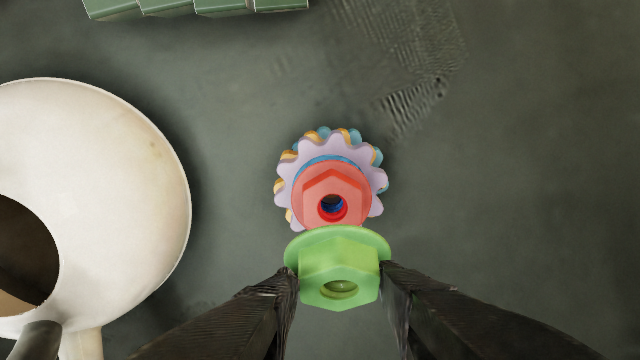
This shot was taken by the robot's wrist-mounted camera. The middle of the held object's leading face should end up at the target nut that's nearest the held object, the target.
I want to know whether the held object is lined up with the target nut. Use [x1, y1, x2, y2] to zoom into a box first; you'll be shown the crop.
[210, 130, 440, 360]
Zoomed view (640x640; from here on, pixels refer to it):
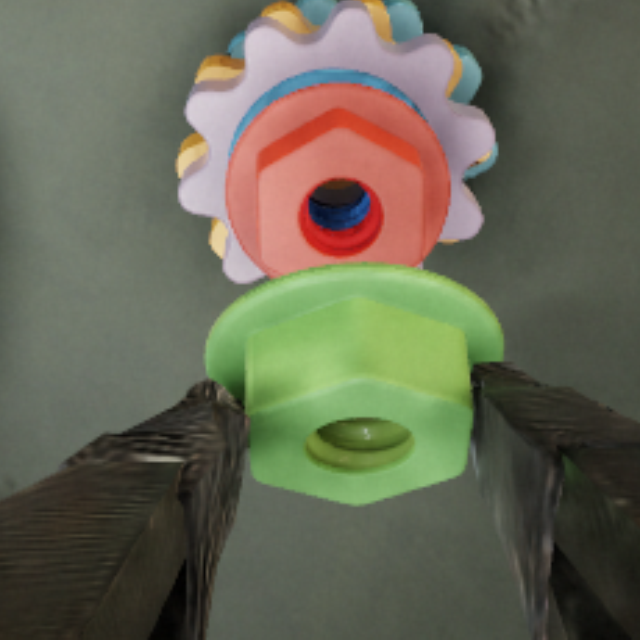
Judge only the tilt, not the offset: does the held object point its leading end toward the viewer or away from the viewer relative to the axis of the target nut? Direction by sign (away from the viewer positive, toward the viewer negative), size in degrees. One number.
-30
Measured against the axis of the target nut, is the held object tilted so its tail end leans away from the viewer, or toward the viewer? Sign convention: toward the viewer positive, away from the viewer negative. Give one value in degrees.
-30
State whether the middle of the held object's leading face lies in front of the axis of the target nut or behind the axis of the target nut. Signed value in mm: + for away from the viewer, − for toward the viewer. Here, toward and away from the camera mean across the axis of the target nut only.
1.8
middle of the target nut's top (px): (340, 218)
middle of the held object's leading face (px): (353, 347)
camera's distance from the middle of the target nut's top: 19.1 cm
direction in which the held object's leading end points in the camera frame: [-0.02, -0.73, 0.68]
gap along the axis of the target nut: 39.0 mm
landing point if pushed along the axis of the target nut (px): (340, 230)
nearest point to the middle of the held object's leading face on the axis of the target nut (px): (353, 334)
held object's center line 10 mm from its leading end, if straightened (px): (358, 388)
